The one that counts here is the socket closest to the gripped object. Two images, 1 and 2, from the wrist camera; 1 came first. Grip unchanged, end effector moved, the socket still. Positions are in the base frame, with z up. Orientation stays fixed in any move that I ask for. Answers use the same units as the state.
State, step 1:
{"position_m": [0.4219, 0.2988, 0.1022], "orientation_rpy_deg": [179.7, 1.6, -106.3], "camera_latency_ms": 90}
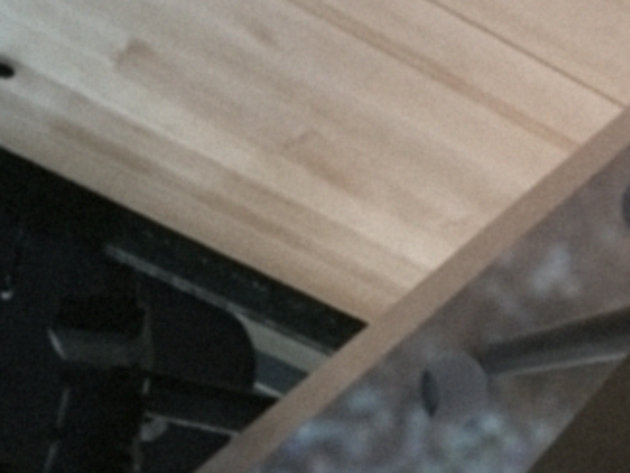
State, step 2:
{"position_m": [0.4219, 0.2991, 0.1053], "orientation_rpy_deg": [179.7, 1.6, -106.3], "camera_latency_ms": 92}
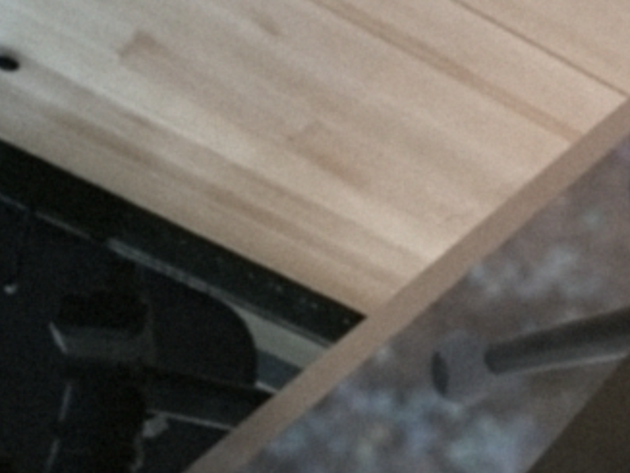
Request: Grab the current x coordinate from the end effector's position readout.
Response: 0.4219
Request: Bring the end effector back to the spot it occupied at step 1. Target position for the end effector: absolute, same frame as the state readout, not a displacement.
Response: [0.4219, 0.2988, 0.1022]
